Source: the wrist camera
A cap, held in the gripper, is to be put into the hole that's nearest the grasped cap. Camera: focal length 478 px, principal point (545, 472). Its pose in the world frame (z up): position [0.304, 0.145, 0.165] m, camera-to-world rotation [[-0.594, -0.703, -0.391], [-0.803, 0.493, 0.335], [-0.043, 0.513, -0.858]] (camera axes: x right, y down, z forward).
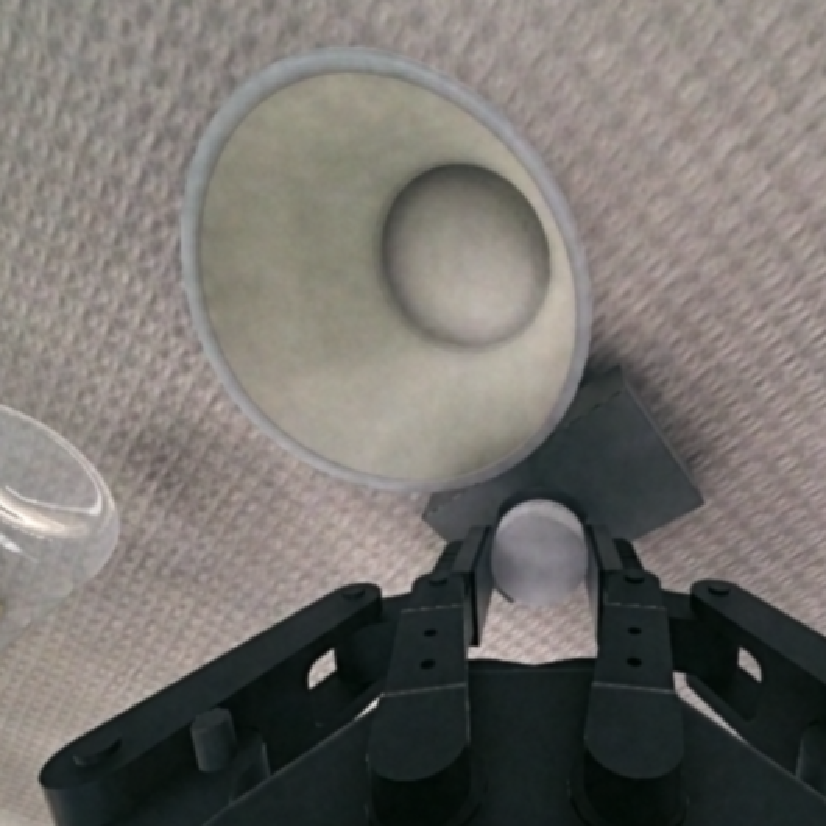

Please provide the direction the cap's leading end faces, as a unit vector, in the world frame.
[-0.23, 0.22, -0.95]
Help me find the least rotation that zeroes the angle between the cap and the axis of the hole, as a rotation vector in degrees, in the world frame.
[-13, -14, 0]
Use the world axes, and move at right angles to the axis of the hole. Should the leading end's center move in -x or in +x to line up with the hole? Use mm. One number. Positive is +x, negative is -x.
0.2
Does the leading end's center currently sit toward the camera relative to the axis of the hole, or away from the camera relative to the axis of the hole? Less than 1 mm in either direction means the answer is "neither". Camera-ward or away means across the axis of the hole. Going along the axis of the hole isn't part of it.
neither
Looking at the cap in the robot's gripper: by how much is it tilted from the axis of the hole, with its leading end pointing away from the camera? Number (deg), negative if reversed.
19
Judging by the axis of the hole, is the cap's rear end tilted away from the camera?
no
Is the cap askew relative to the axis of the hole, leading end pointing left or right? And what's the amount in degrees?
left, 1 deg
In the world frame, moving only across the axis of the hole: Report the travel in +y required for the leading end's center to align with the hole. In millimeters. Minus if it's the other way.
-0.4
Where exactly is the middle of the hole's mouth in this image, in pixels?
(541, 526)
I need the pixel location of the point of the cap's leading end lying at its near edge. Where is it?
(543, 499)
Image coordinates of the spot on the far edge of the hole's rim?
(538, 562)
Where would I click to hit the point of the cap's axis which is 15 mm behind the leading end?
(539, 559)
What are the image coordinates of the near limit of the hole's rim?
(545, 487)
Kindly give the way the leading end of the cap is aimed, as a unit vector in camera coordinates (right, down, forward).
[0.01, -0.21, 0.98]
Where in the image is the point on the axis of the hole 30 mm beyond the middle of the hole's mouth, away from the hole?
(537, 584)
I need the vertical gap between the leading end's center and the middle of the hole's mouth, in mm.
8.8 mm
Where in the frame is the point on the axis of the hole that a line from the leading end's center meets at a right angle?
(540, 542)
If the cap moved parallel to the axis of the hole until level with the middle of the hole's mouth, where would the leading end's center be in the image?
(541, 527)
